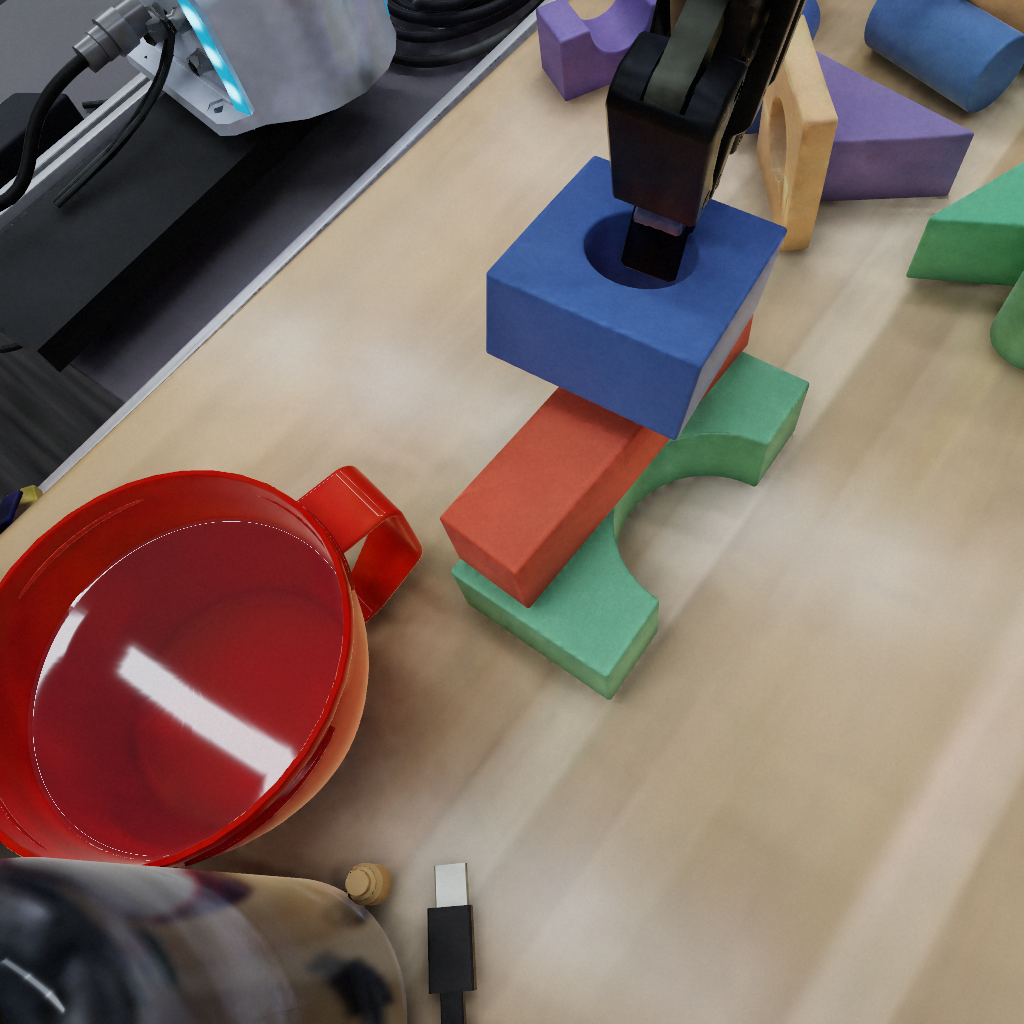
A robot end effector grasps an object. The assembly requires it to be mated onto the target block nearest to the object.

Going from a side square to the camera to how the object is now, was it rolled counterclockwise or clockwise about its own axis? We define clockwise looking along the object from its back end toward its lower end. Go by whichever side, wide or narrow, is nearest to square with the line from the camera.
Clockwise
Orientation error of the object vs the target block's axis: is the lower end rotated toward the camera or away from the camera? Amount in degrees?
5.9 degrees toward
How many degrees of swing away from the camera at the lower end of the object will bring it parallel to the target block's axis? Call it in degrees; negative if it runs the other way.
5.9
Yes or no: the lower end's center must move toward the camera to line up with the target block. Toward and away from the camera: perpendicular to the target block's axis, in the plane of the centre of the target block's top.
Yes
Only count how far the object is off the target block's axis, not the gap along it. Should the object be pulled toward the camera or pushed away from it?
pulled
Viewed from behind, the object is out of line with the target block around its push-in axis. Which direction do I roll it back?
Clockwise
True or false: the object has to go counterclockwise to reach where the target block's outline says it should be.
False.
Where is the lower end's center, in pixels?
(624, 330)
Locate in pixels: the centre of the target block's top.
(607, 395)
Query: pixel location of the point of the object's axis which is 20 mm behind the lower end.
(634, 288)
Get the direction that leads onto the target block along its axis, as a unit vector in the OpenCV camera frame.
[0.14, 0.44, 0.89]
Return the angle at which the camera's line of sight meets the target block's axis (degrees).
34.6
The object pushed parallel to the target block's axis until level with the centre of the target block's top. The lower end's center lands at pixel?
(625, 349)
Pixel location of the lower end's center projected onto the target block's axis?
(606, 377)
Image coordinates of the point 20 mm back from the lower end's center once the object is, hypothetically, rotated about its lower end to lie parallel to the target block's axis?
(624, 292)
